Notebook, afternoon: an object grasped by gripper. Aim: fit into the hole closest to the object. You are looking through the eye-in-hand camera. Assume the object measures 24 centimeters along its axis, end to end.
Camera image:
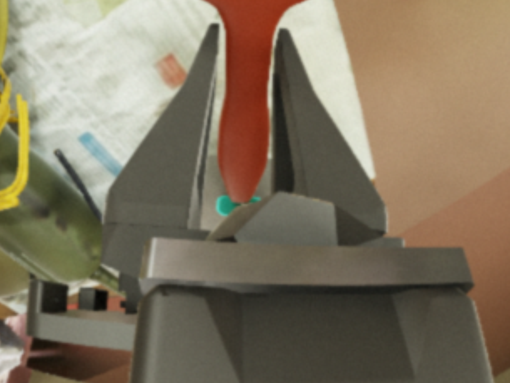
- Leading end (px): (240, 200)
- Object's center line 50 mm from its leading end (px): (243, 146)
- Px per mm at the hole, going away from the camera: 1.6
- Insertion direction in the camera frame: [-0.11, 0.51, 0.85]
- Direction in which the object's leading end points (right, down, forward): [-0.03, 0.55, 0.84]
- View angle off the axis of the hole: 27°
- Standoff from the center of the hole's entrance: 2.6 mm
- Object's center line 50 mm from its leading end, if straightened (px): (252, 150)
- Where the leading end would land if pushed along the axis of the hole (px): (239, 202)
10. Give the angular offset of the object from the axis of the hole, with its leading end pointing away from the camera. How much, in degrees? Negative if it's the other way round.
-1
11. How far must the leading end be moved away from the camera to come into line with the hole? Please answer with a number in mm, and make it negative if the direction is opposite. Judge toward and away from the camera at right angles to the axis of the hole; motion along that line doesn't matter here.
-1.9
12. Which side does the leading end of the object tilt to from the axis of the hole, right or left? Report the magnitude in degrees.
Right, 5°
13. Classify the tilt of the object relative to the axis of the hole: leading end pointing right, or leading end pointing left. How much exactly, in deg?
Right, 5°
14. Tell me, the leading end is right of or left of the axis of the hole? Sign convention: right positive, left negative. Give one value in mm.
-1.0
